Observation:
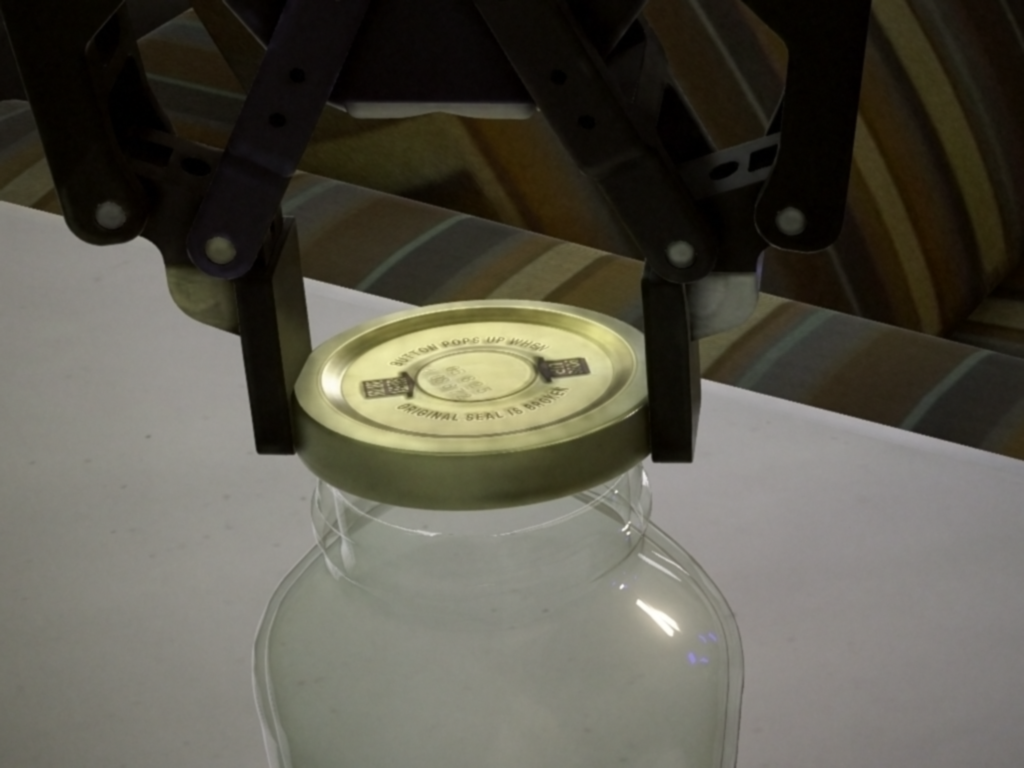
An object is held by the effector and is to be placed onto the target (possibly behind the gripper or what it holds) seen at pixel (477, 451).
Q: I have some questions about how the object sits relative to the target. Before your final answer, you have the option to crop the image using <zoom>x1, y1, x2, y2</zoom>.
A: <zoom>120, 140, 740, 760</zoom>
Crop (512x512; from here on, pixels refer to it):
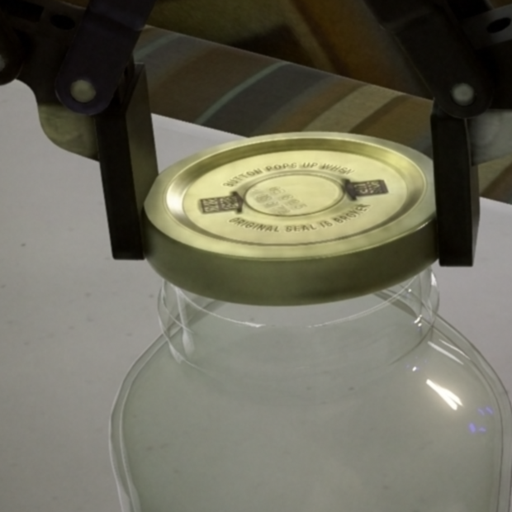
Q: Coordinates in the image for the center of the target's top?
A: (295, 257)
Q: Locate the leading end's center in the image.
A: (297, 237)
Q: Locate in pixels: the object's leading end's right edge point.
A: (451, 226)
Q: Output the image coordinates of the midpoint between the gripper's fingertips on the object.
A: (299, 263)
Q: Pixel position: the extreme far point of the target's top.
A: (290, 190)
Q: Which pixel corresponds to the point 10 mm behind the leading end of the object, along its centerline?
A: (295, 194)
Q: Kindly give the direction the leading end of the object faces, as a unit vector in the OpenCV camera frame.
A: [0.06, 0.91, 0.42]
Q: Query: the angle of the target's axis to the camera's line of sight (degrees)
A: 59°
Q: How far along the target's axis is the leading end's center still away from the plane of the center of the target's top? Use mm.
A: 5.1 mm
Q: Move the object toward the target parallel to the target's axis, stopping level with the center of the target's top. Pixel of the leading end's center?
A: (299, 257)
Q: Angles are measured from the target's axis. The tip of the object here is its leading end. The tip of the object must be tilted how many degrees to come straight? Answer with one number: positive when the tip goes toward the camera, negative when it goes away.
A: -5°
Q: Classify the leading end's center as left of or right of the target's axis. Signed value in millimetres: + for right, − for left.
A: 0.8
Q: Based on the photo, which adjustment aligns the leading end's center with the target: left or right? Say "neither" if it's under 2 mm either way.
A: neither
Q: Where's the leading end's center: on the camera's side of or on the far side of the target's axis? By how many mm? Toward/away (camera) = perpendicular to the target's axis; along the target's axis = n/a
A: camera's side, 0.2 mm
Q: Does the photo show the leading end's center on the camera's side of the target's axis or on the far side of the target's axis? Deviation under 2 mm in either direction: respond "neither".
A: neither
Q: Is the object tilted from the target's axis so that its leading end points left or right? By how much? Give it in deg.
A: 0°
